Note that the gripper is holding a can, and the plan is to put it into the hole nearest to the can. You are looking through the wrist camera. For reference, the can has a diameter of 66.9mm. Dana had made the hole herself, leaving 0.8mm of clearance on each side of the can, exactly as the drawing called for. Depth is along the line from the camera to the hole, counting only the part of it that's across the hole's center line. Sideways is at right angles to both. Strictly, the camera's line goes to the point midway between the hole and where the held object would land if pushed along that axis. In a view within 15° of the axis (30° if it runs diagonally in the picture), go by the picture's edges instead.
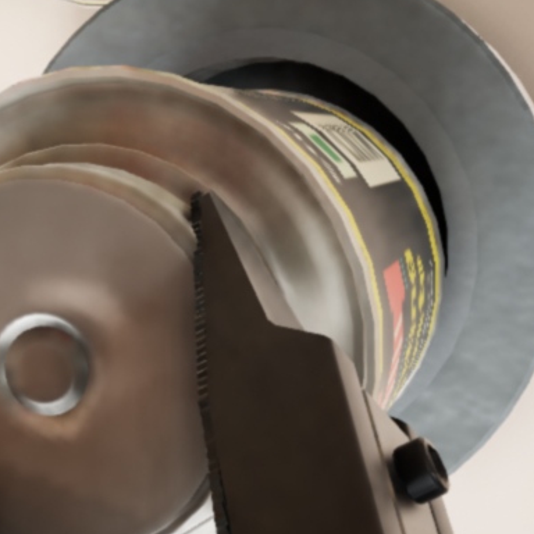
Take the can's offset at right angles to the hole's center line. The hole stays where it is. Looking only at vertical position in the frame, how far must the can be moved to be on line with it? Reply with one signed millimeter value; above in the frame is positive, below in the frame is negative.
+4.8 mm
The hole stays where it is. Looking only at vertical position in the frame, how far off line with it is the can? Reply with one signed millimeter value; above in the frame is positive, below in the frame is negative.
-4.8 mm
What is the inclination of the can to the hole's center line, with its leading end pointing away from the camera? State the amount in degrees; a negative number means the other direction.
1
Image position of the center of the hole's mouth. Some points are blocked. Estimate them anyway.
(257, 247)
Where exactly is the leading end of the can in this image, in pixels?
(259, 274)
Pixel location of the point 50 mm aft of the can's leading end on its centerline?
(177, 311)
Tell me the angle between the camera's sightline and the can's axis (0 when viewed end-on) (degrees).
15 degrees
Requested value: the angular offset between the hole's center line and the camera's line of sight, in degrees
16 degrees
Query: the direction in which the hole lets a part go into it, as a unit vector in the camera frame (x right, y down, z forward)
[0.31, -0.11, 0.95]
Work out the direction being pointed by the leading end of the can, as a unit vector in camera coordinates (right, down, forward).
[0.29, -0.11, 0.95]
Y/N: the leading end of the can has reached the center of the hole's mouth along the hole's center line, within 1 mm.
yes
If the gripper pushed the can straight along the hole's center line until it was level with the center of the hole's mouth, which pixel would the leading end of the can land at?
(260, 273)
